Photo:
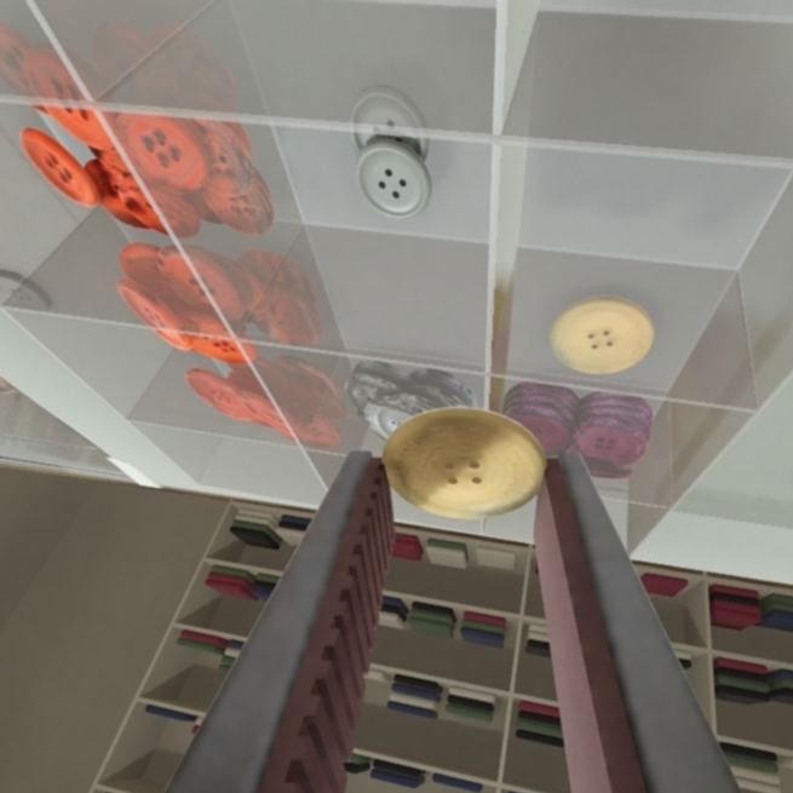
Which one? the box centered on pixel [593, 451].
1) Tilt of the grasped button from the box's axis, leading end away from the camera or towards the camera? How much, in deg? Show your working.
Leading end at (464, 462)
10 mm back along its center line: (460, 507)
If it were straight, that would be at (453, 511)
The difference has a component of 3.9 px towards the camera
At about 2.47 px/mm, that's 3.9 / 2.47 = 1.6 mm
Its tail end leans asin(1.6 / 10) = 9° that way, so its leading end points away from the camera
Answer: away, 9 degrees

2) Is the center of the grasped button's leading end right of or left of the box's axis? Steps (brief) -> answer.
Leading end at (464, 462), box at (593, 451)
Gap along the axis ≈ 24.8 mm
Pushed straight in, it lands at (486, 362)
Its miss has a component of 116.7 px left
Scale that way ≈ 4.35 px/mm
Offset = 116.7 / 4.35 = 26.8 mm
Answer: left

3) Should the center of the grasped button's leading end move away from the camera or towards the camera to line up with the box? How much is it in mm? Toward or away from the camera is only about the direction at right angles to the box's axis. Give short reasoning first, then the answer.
Leading end at (464, 462), box at (593, 451)
Gap along the axis ≈ 24.8 mm
Pushed straight in, it lands at (486, 362)
Its miss has a component of 76.2 px towards the camera
Scale that way ≈ 2.6 px/mm
Offset = 76.2 / 2.6 = 29.3 mm
Answer: away, 29.3 mm
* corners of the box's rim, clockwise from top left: (489, 376), (755, 412), (671, 507), (485, 477)
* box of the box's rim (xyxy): [485, 376, 755, 507]
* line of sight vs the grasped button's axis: 51 degrees
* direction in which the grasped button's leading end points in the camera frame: [0.07, -0.77, 0.63]
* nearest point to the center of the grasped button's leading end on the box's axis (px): (587, 542)
